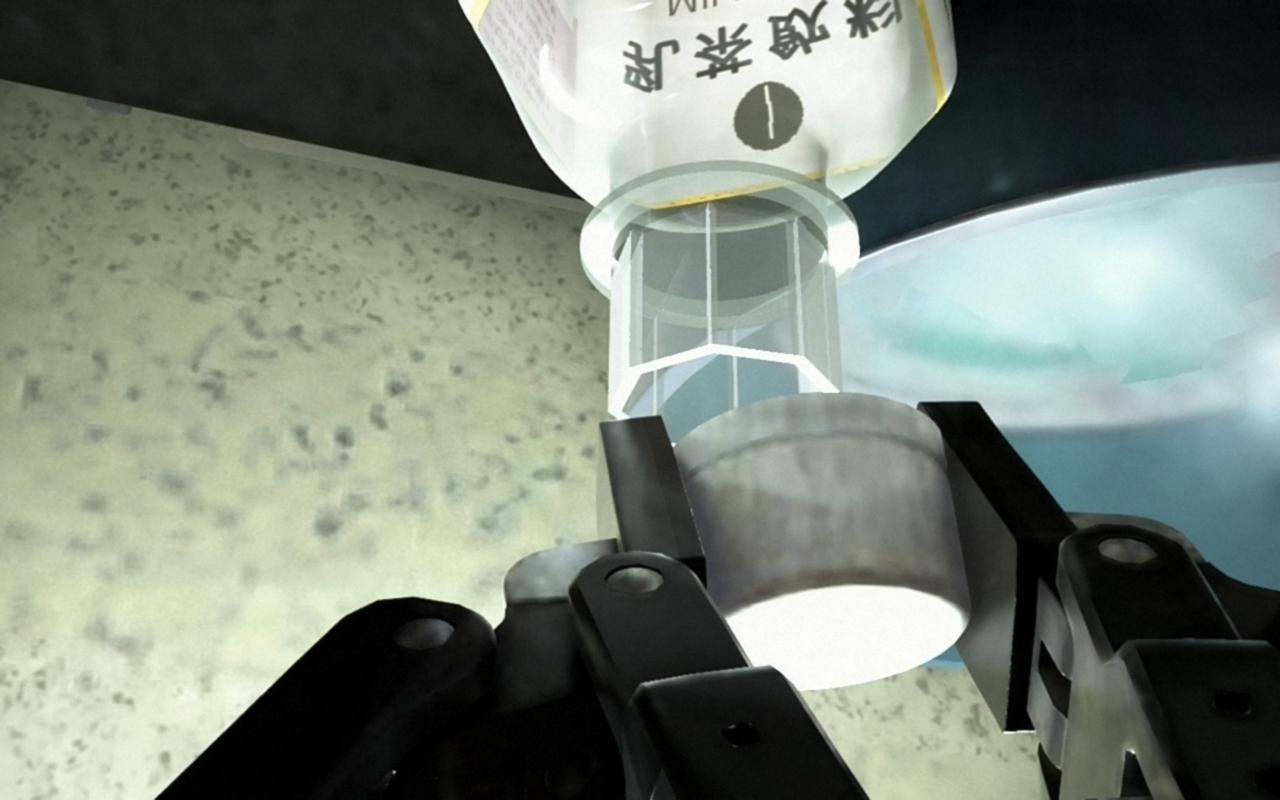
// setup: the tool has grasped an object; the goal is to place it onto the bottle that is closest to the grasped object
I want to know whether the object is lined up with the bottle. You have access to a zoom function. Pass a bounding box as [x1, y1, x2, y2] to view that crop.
[430, 170, 1030, 770]
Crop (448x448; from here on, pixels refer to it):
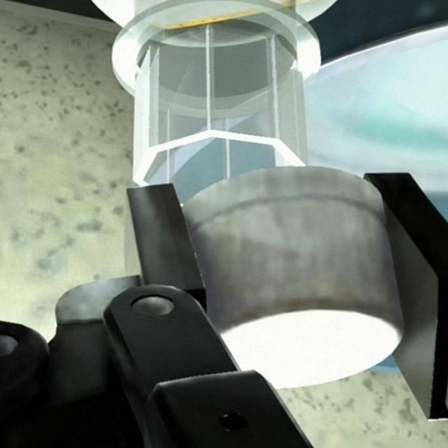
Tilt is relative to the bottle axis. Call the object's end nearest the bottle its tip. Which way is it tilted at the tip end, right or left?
left
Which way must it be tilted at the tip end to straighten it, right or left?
right
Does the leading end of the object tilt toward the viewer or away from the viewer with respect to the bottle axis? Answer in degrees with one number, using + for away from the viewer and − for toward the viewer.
0
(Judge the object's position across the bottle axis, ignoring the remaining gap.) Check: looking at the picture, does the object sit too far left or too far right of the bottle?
Too far right
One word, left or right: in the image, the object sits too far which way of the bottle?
right
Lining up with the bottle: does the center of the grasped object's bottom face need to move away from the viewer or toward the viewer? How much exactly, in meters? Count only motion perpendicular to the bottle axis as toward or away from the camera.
Toward, 0.003 m
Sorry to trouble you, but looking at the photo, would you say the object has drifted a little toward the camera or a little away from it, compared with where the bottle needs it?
away
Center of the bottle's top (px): [220, 175]
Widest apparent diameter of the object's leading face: 212 px
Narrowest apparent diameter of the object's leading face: 92 px
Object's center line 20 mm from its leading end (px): [295, 340]
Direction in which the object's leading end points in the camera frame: [-0.08, -0.87, 0.49]
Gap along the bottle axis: 0.006 m
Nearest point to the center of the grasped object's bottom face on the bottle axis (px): [220, 208]
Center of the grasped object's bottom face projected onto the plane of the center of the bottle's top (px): [275, 183]
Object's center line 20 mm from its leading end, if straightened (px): [283, 341]
